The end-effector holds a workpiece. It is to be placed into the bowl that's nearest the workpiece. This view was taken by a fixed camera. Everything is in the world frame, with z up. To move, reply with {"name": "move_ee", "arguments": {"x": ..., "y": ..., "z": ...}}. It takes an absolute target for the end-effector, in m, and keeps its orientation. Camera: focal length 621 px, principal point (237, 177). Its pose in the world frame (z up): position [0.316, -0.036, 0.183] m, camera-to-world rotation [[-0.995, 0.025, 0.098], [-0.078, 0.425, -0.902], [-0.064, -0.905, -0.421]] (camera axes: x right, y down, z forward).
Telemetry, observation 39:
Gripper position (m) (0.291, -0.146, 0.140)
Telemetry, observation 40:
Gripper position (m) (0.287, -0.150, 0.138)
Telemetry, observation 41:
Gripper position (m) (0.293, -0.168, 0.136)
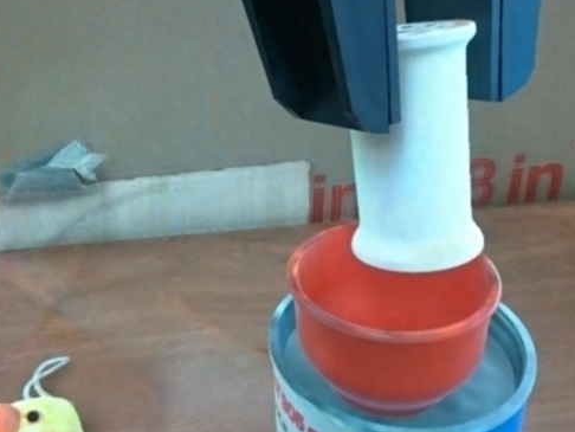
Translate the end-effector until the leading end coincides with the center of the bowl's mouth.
{"name": "move_ee", "arguments": {"x": 0.300, "y": -0.162, "z": 0.133}}
